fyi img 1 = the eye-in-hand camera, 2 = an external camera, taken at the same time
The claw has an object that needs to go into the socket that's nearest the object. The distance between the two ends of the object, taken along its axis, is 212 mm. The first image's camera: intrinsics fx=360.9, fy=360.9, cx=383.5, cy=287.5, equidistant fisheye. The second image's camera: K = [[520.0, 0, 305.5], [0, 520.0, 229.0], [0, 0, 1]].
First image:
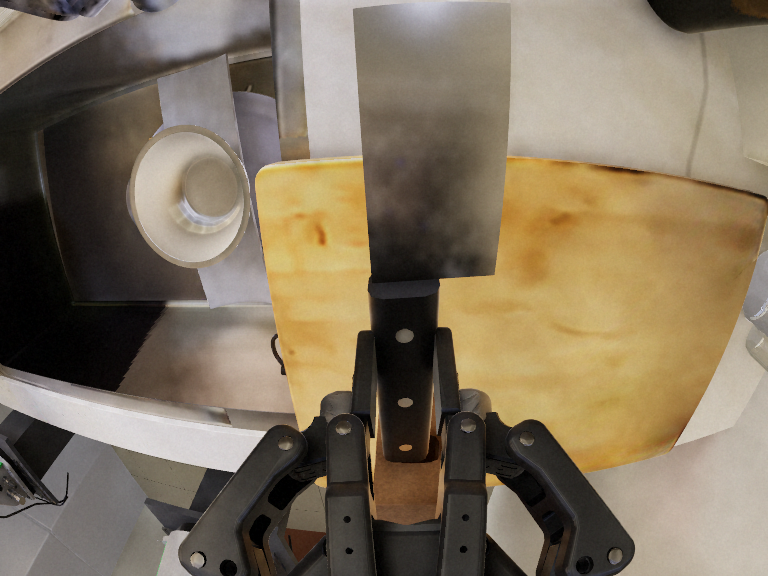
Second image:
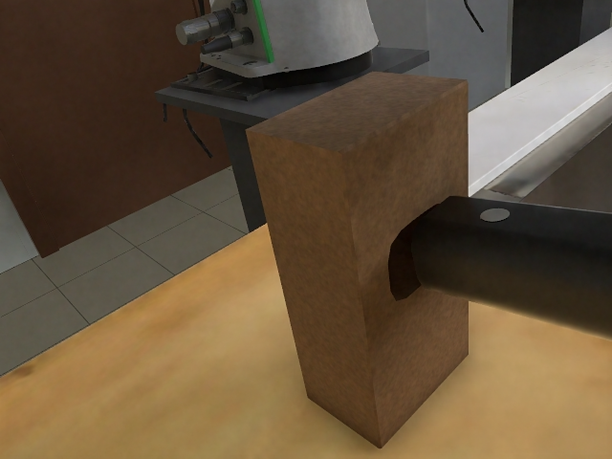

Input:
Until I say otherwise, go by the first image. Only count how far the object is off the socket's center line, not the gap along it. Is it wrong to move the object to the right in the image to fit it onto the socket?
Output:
No
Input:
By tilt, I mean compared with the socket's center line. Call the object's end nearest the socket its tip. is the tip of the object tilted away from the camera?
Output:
yes
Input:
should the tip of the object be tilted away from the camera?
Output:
no
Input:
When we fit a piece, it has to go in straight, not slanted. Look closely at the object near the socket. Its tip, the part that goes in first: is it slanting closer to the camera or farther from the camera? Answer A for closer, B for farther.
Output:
B
